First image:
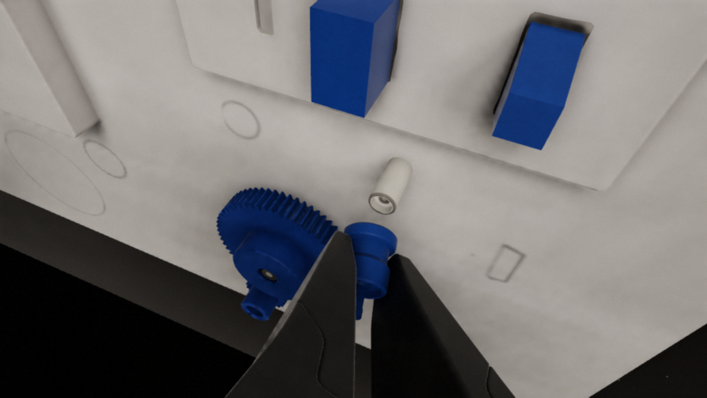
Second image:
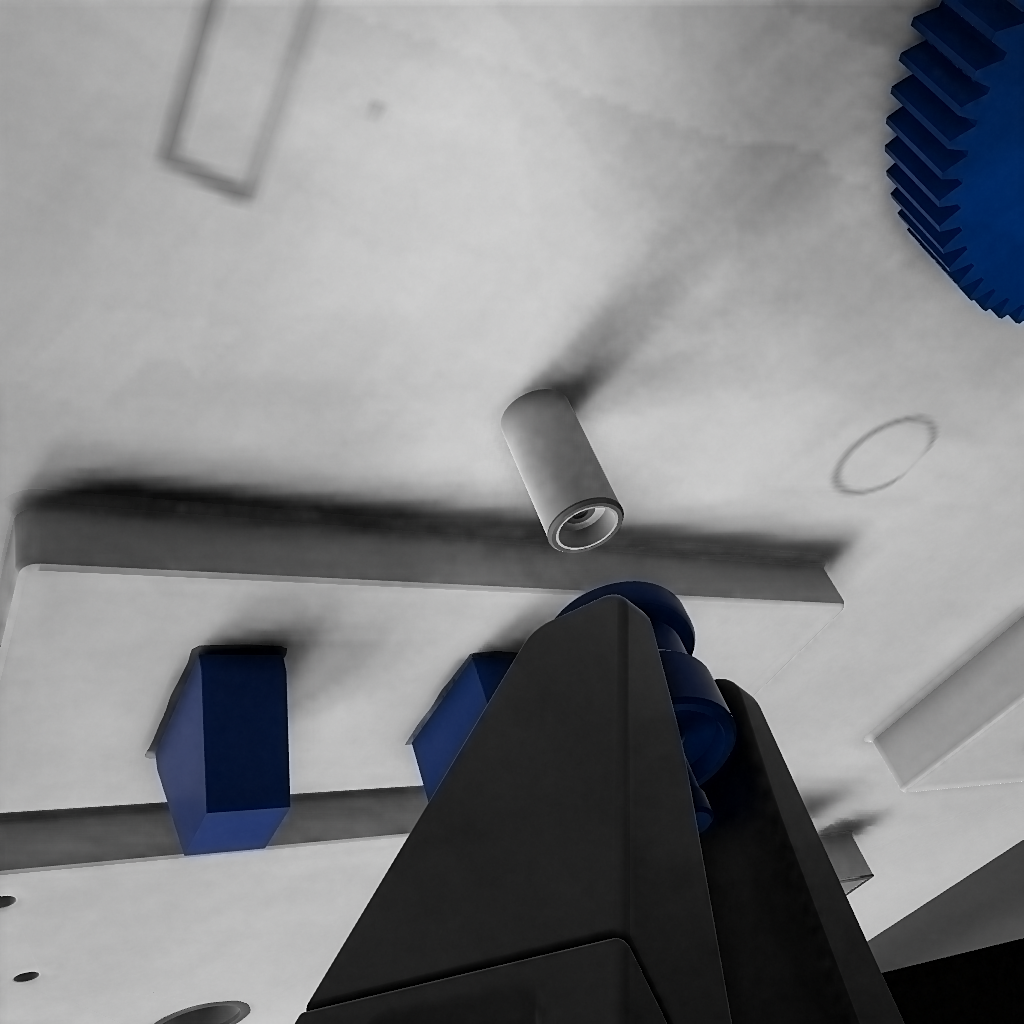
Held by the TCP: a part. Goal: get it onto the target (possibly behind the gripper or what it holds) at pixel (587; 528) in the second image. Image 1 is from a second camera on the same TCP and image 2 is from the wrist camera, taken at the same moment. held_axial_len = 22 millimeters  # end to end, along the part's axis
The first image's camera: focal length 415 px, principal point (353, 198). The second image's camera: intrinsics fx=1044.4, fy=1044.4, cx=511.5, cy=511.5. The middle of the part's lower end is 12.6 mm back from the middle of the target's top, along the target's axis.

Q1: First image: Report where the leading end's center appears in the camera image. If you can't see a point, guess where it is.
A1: (370, 235)

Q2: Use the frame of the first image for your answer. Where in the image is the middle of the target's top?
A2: (381, 204)

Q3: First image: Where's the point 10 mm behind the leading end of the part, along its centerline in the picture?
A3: (363, 270)

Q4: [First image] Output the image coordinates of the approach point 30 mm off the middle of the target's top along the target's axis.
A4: (339, 290)

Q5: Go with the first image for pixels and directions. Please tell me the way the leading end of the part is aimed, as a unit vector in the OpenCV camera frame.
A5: [0.20, -0.83, 0.52]

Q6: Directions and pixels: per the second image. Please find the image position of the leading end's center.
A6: (613, 635)

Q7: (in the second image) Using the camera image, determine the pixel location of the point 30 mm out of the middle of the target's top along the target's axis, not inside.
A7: (707, 788)

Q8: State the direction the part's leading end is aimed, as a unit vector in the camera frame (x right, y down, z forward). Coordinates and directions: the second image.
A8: [-0.21, -0.59, 0.78]

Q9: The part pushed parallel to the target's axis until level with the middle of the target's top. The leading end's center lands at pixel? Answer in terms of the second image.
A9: (570, 537)

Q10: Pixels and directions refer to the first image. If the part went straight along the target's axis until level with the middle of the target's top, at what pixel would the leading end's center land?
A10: (386, 202)

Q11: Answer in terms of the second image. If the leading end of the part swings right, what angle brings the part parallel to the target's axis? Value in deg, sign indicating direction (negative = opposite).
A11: -0.7

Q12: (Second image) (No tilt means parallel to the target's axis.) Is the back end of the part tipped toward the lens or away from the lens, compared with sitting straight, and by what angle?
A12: Toward the lens, 14.8°

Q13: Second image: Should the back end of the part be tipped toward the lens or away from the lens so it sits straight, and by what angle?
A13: Away from the lens, 14.8°

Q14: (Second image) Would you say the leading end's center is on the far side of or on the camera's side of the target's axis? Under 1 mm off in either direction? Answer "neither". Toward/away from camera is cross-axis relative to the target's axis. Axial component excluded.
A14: neither
